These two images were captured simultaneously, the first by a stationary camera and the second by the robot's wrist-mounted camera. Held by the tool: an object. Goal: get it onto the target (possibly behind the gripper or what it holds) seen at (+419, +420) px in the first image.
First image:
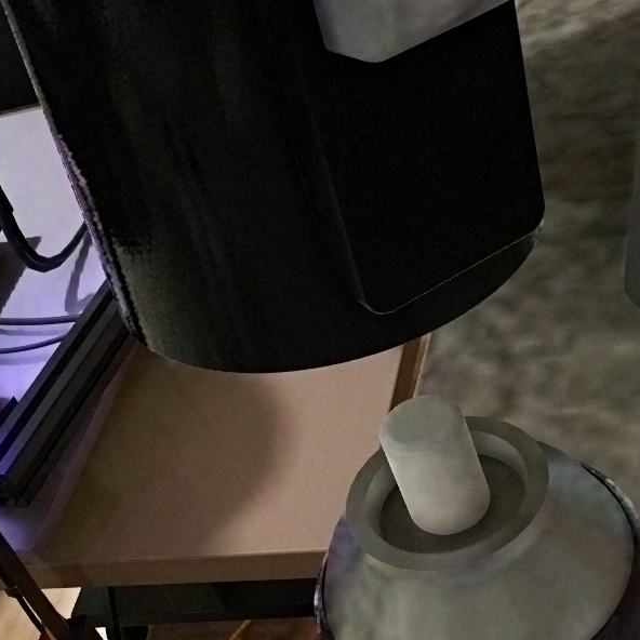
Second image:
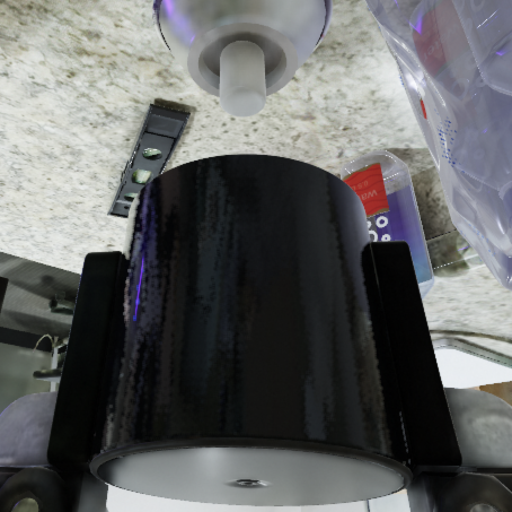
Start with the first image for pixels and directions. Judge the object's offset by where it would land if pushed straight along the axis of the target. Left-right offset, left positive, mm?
3.0 mm

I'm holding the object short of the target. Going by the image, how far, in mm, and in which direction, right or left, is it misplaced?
3.0 mm, left

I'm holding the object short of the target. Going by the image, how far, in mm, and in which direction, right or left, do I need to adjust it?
3.0 mm, right

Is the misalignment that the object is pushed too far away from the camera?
No

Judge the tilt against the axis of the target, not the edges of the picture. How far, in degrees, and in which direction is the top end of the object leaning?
6° to the right

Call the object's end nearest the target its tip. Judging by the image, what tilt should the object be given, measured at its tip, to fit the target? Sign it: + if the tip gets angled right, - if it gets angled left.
6°

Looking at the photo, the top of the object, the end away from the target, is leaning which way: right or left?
right

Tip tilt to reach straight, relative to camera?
2° away from the camera.

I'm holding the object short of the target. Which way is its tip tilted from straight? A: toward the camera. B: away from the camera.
A
